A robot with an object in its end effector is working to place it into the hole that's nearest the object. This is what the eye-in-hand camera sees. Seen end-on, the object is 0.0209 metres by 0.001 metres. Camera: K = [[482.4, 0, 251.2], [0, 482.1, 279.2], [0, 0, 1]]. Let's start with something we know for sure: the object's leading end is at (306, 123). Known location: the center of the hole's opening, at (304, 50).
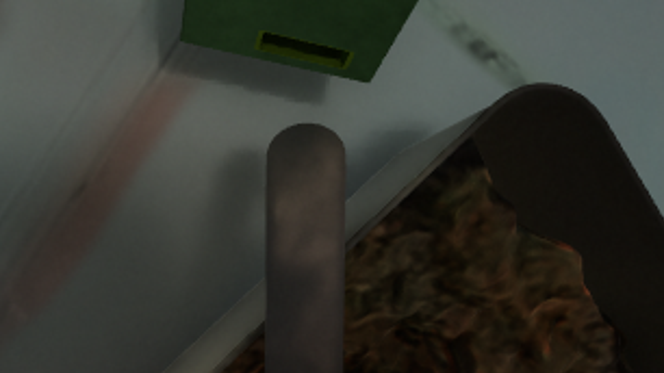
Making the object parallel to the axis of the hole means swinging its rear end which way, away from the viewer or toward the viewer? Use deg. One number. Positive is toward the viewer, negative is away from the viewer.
+1
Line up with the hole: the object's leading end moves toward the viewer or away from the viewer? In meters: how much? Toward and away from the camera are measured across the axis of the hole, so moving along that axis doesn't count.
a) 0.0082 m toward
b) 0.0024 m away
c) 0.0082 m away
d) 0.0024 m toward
d
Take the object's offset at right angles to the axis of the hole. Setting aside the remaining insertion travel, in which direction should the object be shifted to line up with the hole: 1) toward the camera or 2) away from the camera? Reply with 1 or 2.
1
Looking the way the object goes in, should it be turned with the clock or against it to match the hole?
With it
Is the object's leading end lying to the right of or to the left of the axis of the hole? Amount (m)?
0.0005 m right
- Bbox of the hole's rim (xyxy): [258, 31, 350, 68]
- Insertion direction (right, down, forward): [0.05, -0.91, 0.40]
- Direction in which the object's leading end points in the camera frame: [0.05, -0.92, 0.38]
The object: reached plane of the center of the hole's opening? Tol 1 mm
No
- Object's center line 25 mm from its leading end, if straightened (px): (306, 201)
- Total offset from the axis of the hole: 0.0025 m
